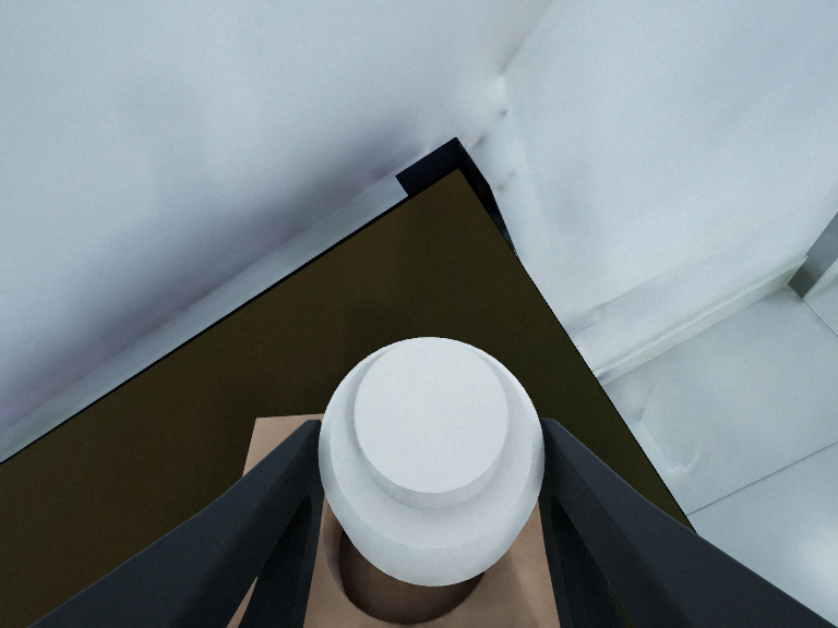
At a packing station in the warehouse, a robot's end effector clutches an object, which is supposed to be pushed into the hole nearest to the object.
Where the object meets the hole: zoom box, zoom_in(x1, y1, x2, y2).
zoom_in(250, 258, 620, 628)
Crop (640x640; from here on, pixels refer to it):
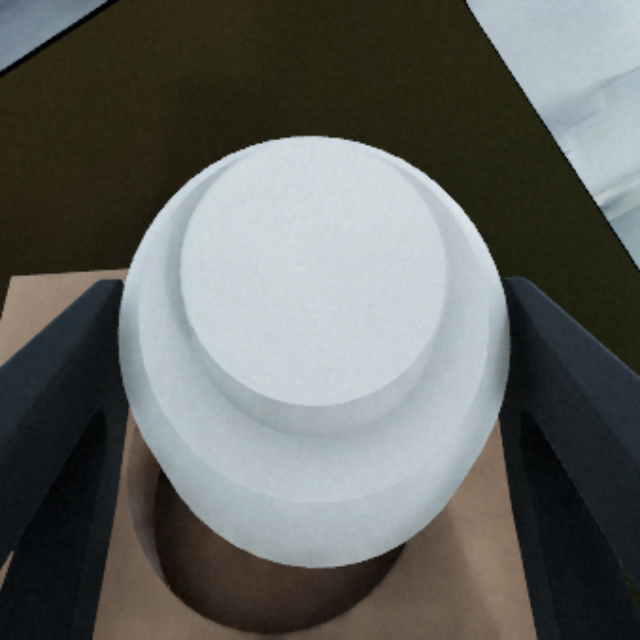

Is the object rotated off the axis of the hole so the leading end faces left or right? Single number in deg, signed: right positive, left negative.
-1.1

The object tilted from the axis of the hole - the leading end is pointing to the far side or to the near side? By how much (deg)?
far side, 10.4°

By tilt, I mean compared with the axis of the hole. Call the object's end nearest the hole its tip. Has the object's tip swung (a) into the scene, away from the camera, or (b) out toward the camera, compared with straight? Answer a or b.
a
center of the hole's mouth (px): (273, 452)
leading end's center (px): (313, 360)
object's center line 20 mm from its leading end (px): (311, 307)
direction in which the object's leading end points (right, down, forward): [0.03, 0.55, 0.83]
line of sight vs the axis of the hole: 21.4°
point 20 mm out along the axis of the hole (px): (259, 397)
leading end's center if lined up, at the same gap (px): (251, 363)
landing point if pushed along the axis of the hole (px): (325, 450)
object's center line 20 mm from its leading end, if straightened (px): (301, 279)
